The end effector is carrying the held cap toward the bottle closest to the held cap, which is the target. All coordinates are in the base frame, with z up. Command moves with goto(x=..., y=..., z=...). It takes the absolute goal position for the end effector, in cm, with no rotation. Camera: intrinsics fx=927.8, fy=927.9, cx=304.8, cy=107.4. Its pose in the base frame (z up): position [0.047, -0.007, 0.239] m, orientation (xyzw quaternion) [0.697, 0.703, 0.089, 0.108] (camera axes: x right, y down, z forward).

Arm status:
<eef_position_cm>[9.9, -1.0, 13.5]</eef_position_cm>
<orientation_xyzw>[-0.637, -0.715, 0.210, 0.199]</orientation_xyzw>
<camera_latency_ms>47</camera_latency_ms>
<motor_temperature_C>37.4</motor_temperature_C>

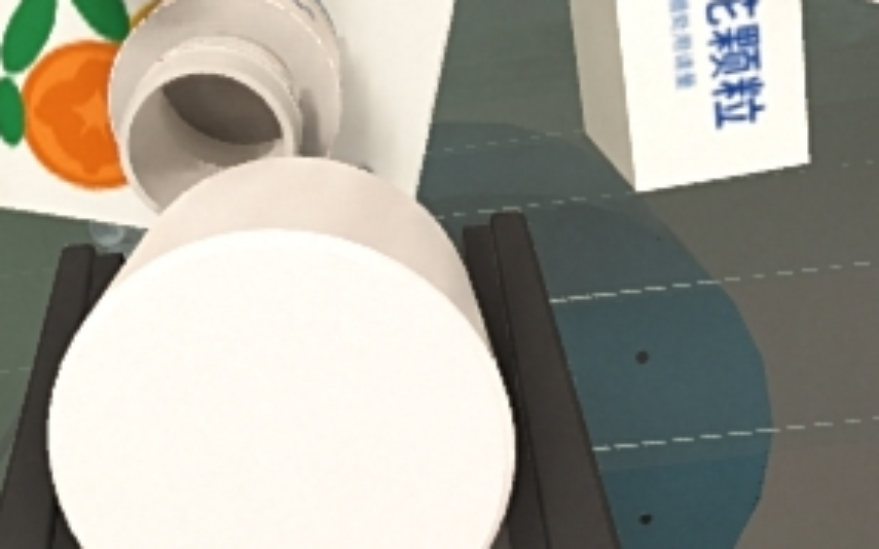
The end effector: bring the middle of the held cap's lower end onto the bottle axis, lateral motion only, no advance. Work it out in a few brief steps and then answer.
Now at [9.9, -1.0, 13.5]
Move by [-0.9, -1.5, 0.0]
x: 9.9 - 0.9 = 9.0
y: -1.0 - 1.5 = -2.5
z: 13.5 + 0.0 = 13.5
Answer: goto(x=9.0, y=-2.5, z=13.5)

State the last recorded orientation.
[-0.637, -0.715, 0.210, 0.199]
